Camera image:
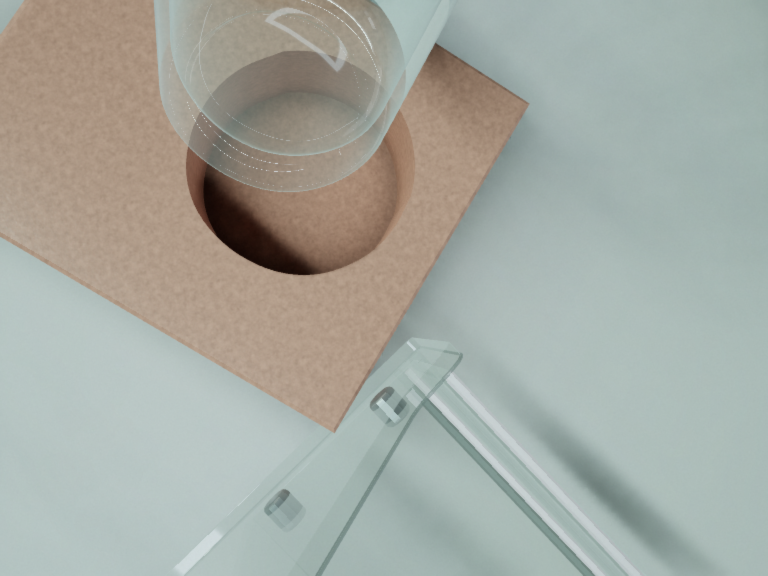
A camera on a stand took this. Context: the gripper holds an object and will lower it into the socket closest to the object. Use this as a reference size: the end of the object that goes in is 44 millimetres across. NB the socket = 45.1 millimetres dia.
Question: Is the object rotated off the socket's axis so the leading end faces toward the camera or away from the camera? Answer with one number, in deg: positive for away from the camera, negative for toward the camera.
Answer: -12

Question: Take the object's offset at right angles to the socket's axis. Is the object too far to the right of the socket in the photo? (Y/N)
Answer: N

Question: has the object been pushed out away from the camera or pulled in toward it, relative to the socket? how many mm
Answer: pushed out away from the camera, 13.0 mm

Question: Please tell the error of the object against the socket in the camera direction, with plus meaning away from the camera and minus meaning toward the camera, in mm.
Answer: +13.0 mm

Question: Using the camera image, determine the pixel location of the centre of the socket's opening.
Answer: (302, 162)

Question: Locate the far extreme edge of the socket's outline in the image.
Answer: (298, 50)

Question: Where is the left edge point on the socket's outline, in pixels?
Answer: (185, 163)

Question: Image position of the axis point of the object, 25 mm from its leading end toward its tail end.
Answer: (296, 9)

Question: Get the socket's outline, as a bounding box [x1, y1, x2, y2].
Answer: [186, 50, 414, 274]

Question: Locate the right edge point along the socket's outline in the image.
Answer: (414, 161)

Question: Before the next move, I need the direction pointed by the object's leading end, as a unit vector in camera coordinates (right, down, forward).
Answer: [-0.25, 0.26, 0.93]

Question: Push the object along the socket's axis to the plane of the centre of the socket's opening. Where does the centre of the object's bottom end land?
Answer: (279, 98)
